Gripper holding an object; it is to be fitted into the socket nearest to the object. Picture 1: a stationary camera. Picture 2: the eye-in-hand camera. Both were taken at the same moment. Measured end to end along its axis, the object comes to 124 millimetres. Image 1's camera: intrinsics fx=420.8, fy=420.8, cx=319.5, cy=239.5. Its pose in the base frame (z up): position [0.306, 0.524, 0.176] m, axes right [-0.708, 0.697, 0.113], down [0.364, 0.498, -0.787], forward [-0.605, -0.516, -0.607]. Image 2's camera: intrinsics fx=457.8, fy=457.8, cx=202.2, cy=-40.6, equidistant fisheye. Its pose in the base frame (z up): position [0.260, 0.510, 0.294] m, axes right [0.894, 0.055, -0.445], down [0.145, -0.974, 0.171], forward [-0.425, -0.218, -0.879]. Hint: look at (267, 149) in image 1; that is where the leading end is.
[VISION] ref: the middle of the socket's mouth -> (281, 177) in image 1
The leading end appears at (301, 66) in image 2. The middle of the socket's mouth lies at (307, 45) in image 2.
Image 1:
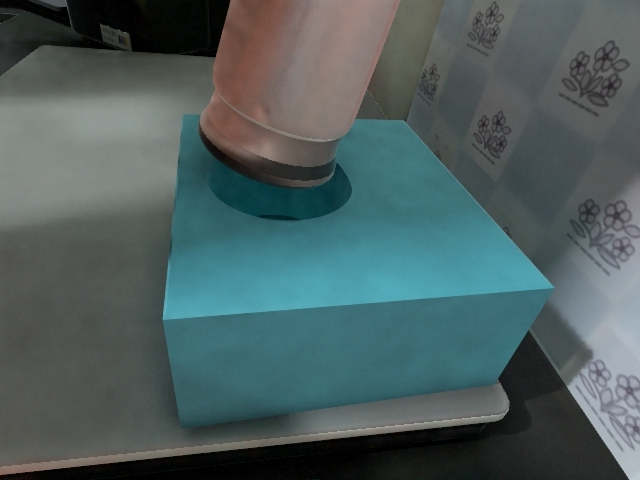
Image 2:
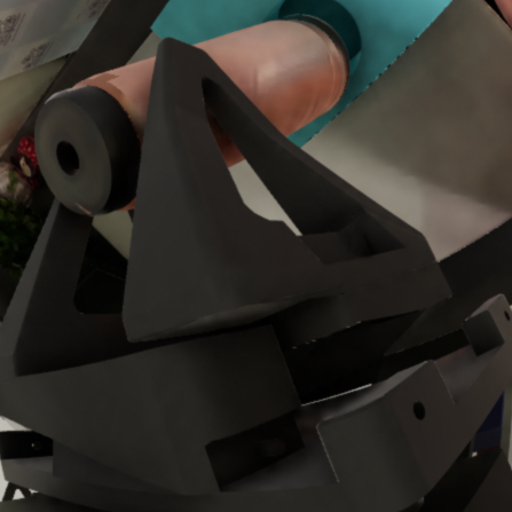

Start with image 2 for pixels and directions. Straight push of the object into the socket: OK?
No. Tilt the object's tail end 11° right and 10° down in the image, pivoting on its leading end. Move the object 0.8 mm right and 8.0 mm up in the image. Then push it straight in.
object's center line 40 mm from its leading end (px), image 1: (308, 25)
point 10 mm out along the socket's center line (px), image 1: (283, 149)
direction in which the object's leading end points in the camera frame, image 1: [-0.36, 0.75, 0.55]
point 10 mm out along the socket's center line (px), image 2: (302, 53)
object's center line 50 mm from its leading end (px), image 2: (241, 92)
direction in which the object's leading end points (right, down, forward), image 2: [0.60, 0.02, 0.80]
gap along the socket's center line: 6.5 mm
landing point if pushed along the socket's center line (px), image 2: (304, 61)
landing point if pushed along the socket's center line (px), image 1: (266, 167)
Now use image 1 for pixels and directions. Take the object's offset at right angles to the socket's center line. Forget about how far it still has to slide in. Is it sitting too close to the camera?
No
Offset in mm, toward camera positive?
-6.3 mm
